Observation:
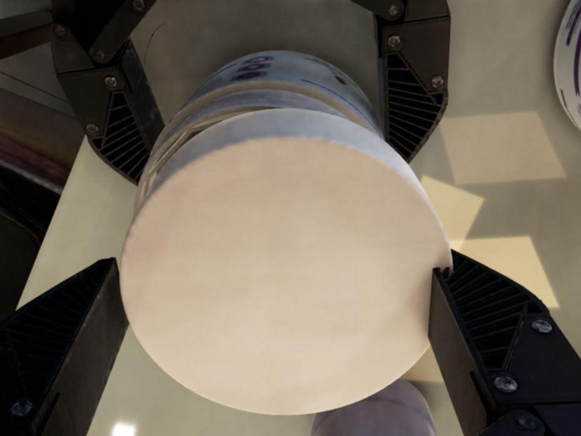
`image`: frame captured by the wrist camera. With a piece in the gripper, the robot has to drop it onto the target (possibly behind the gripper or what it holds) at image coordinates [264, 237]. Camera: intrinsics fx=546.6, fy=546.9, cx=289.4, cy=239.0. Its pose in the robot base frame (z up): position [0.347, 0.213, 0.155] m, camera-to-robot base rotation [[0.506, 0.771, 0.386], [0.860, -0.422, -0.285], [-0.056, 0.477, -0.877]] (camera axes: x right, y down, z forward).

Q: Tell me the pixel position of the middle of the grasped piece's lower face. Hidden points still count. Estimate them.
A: (286,252)
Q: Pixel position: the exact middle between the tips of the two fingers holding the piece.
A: (286,244)
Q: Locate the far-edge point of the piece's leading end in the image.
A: (266,364)
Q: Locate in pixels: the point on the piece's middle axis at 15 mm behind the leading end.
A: (286,276)
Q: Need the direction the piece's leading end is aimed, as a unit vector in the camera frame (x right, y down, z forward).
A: [-0.01, -0.48, 0.88]
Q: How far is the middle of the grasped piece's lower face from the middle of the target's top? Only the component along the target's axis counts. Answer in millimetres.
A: 8.4 mm
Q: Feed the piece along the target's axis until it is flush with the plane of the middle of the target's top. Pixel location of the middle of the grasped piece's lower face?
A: (287,241)
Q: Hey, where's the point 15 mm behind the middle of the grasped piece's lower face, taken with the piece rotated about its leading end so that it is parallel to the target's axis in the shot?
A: (283,276)
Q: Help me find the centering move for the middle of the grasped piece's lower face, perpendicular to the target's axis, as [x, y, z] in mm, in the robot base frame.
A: [-5.6, -6.6, 0.0]
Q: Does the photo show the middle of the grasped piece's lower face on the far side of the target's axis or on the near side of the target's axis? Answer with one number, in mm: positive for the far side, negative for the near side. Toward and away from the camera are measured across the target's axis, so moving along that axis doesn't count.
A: +0.2
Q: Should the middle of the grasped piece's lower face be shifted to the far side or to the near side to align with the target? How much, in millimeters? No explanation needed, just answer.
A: near side, 0.2 mm
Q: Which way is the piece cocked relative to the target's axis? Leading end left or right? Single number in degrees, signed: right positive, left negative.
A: -4
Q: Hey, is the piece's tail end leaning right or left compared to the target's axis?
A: right
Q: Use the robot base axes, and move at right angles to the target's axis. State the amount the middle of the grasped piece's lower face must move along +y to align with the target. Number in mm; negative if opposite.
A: -6.6
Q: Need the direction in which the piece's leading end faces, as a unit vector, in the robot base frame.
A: [-0.03, -0.06, -1.00]
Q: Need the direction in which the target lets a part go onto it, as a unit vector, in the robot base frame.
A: [0.00, 0.00, -1.00]
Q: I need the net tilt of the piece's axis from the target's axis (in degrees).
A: 4°
